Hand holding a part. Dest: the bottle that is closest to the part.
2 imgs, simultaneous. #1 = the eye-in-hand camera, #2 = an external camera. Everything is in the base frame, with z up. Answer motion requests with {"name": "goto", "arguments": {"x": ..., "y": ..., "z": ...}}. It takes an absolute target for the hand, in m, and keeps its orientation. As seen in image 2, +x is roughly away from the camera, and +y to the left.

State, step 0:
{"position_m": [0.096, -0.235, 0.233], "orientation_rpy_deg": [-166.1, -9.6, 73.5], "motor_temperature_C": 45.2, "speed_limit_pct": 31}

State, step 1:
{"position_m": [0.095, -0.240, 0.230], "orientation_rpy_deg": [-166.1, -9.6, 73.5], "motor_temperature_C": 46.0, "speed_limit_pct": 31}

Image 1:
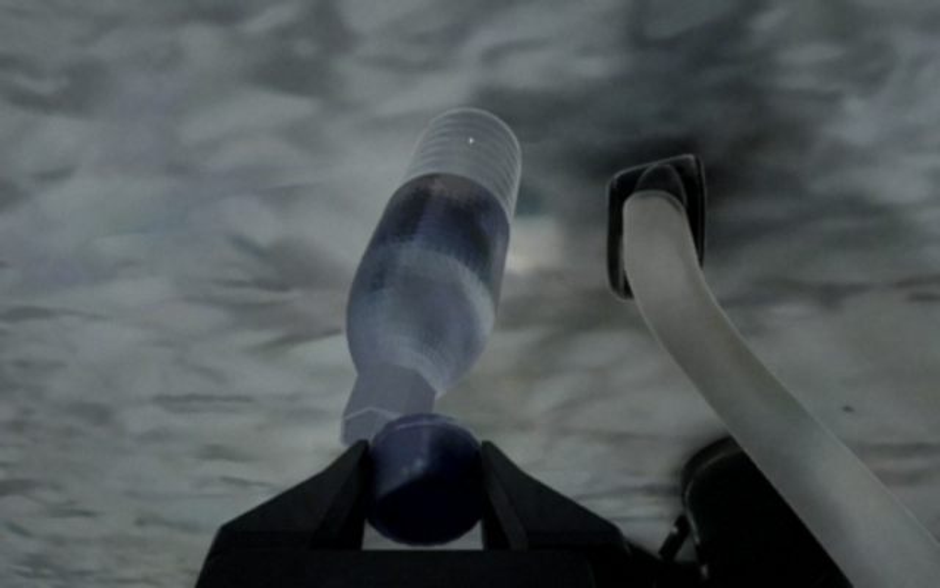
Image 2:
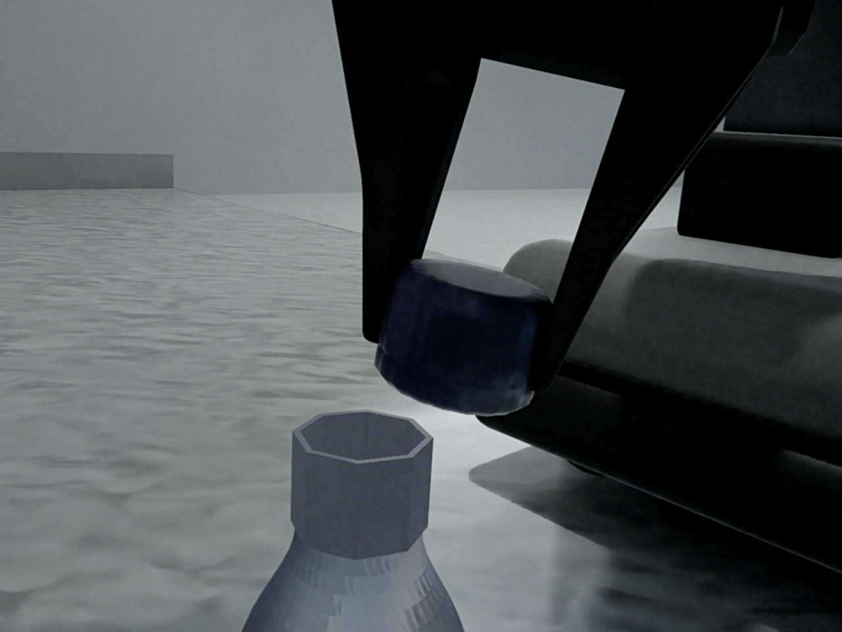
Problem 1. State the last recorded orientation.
[-166.1, -9.6, 73.5]
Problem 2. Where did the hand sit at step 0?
[0.096, -0.235, 0.233]
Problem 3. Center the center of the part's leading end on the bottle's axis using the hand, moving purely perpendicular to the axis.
{"name": "goto", "arguments": {"x": 0.090, "y": -0.222, "z": 0.230}}
